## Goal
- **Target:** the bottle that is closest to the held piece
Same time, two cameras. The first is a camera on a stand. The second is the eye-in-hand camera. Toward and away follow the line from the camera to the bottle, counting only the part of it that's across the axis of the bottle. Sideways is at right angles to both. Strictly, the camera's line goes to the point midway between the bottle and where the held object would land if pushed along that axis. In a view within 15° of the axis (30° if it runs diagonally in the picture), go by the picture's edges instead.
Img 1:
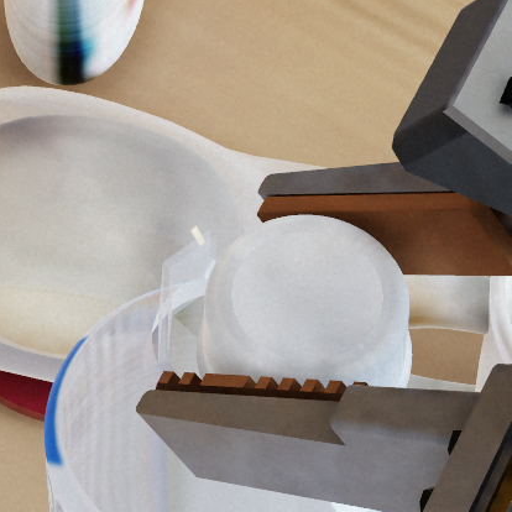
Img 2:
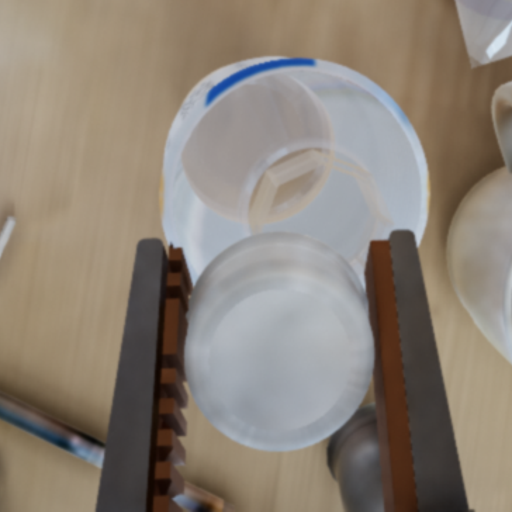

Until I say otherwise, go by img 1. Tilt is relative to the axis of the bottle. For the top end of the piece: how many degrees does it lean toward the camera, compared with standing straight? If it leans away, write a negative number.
+5°

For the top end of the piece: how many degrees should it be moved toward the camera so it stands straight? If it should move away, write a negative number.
-5°

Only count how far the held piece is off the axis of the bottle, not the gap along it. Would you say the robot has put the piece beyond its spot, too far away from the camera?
No

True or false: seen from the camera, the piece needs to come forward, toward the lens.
False

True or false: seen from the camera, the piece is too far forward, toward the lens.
True

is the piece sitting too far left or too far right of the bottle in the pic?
too far right

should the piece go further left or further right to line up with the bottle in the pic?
further left

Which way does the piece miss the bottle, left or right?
right
